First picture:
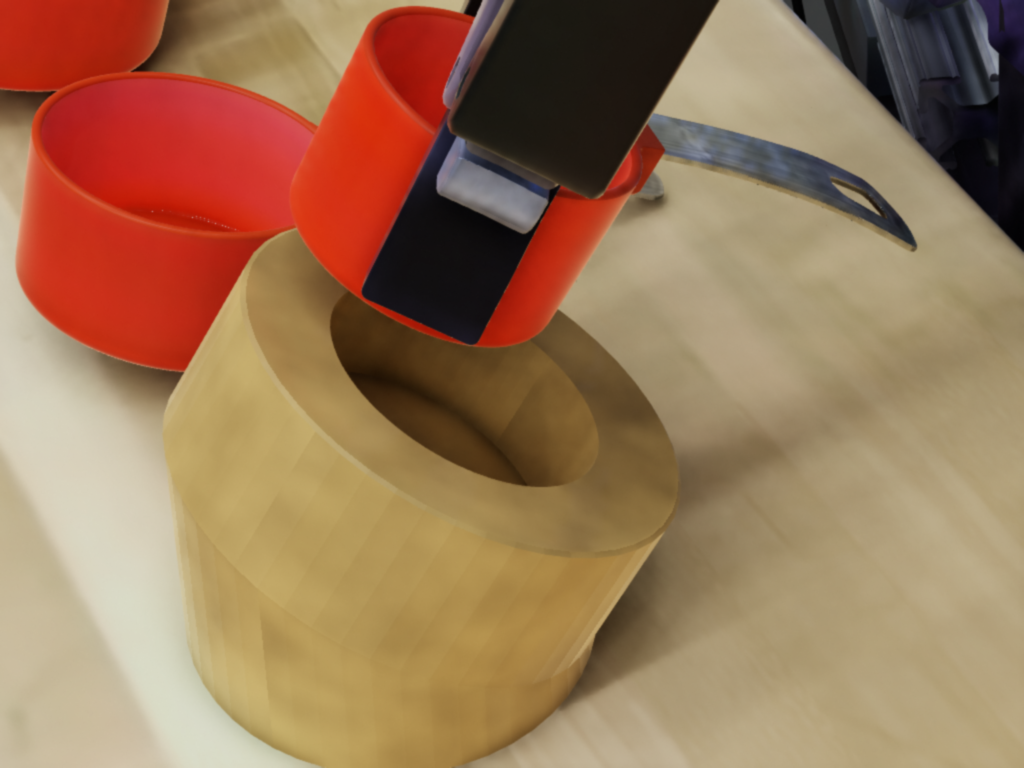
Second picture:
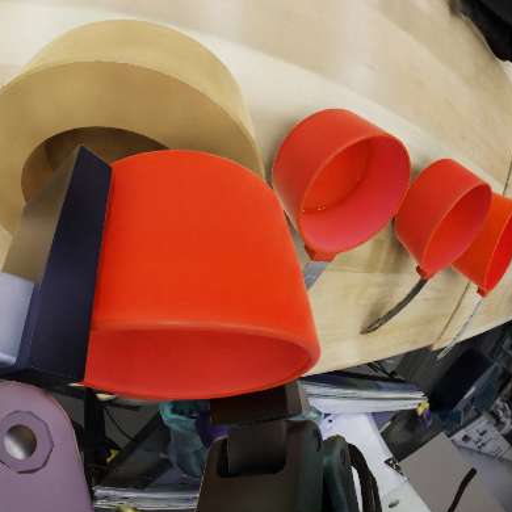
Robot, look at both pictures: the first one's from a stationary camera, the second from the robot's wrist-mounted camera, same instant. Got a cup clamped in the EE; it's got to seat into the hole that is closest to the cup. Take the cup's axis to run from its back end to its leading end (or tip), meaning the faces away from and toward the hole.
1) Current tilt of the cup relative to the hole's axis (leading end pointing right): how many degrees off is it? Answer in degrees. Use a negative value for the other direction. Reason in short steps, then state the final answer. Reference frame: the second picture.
Leading end at [175, 229]
30 mm back along its center line: [172, 351]
If it were straight, that would be at [168, 350]
The difference has a component of 4.0 px right
At about 5.22 px/mm, that's 4.0 / 5.22 = 0.8 mm
Its back end leans asin(0.8 / 30) = 2° that way, so its leading end points left
Final answer: -2

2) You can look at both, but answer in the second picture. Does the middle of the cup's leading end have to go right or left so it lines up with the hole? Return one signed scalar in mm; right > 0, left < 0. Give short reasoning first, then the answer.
Leading end at [175, 229], hole at [109, 205]
Gap along the axis ≈ 11.6 mm
Pushed straight in, it lands at [177, 194]
Its miss has a component of 66.0 px right
Scale that way ≈ 3.68 px/mm
Offset = 66.0 / 3.68 = 17.9 mm
Final answer: -17.9

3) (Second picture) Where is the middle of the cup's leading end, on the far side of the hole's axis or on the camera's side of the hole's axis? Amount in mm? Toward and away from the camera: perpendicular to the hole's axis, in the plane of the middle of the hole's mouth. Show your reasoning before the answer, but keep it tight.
The second picture: leading end at [175, 229], hole at [109, 205]
The first picture: leading end at [415, 260], hole at [465, 382]
Let g be the gap along the axis, d the offset away from the second picture's camera, and s the offset to the right in the second picture
s ≈ 17.9 mm
In the second picture it looks 1.8 mm out along the axis: 0.75 g + 0.66 d - 0.09 s = 1.8
In the first picture it looks -18.7 mm across the axis (right is positive): 0.68 d - 0.73 s = -18.7
Solving: g = 11.8 mm, d = -8.3 mm
Final answer: 8.3 mm to the camera's side
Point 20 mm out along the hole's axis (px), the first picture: [519, 296]
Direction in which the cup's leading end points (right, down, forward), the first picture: [-0.45, 0.76, 0.47]
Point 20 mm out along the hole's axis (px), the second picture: [95, 265]
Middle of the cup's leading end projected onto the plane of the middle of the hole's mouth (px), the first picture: [384, 310]
